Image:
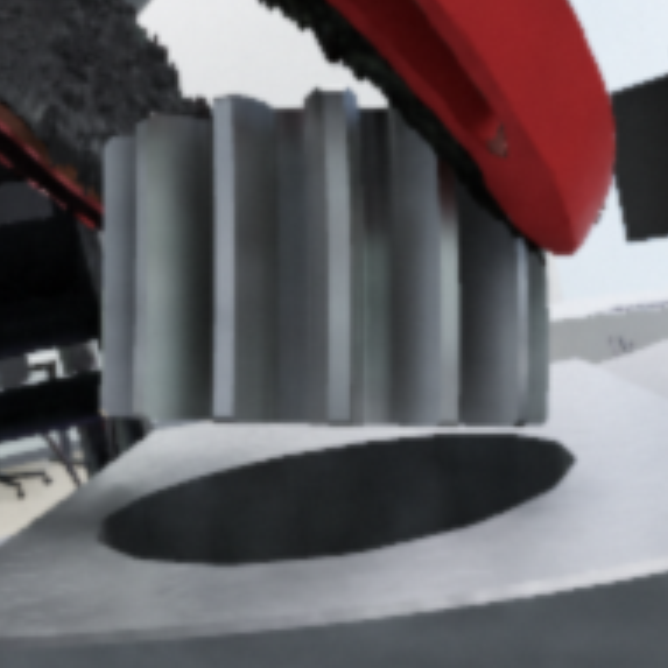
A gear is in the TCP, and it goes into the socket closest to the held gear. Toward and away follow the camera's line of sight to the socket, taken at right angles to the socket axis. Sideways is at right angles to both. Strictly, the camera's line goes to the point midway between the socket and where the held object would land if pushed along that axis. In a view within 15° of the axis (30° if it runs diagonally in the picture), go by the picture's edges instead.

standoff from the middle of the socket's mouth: 7 mm
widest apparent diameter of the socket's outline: 484 px
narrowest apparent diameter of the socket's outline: 109 px

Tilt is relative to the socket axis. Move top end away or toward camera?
toward

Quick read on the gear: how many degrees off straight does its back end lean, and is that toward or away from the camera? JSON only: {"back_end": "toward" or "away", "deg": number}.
{"back_end": "away", "deg": 7}

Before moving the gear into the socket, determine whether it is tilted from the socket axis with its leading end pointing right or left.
left

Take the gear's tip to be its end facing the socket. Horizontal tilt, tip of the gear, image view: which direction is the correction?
Right
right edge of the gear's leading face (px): [542, 424]
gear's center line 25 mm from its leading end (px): [322, 156]
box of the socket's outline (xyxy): [97, 432, 576, 563]
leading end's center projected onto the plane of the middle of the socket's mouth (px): [333, 489]
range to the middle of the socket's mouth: 9.5 cm
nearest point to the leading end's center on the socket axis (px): [325, 420]
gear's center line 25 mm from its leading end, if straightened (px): [273, 156]
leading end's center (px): [323, 420]
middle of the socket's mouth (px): [334, 488]
